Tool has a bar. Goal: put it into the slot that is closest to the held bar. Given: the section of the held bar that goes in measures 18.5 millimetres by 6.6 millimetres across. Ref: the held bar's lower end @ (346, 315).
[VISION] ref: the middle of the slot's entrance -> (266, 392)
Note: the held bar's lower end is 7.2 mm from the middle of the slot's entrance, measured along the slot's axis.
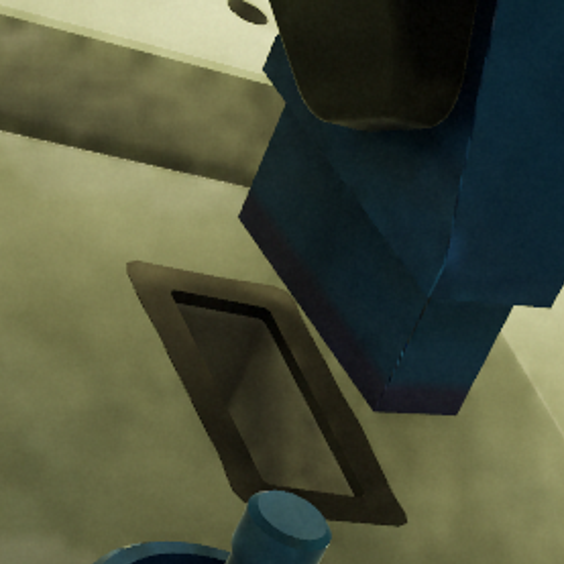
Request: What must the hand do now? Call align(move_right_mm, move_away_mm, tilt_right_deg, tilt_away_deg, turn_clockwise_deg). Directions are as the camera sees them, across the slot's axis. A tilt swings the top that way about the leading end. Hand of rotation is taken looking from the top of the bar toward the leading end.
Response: align(-2.5, -0.8, 0, 1, 9)
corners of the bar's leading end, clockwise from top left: (236, 216), (321, 225), (457, 415), (373, 412)
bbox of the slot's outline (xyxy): [166, 288, 368, 498]
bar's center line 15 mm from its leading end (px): (442, 111)
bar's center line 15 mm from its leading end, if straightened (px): (442, 109)
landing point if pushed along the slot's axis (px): (304, 405)
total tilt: 1°
